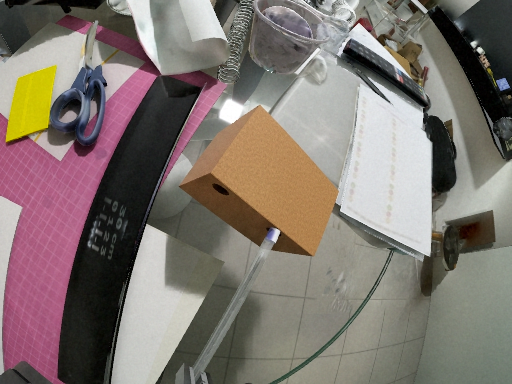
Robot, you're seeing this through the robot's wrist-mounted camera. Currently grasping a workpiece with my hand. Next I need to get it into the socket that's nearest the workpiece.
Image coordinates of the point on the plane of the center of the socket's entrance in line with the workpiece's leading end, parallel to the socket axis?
[275, 229]
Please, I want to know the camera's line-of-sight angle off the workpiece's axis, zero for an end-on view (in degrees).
71 deg
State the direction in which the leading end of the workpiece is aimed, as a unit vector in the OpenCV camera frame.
[0.45, -0.79, 0.42]
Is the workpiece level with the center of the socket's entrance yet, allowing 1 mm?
Yes
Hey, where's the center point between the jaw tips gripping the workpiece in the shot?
[192, 374]
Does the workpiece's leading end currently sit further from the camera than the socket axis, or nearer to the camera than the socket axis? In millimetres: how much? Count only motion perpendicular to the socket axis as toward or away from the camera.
Unclear from this view: probably between 11.0 mm nearer and 0.0 mm. I'd look again from closer, or from another side.
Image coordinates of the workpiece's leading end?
[275, 229]
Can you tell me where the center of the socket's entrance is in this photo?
[273, 231]
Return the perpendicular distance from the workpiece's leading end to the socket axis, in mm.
6.6 mm
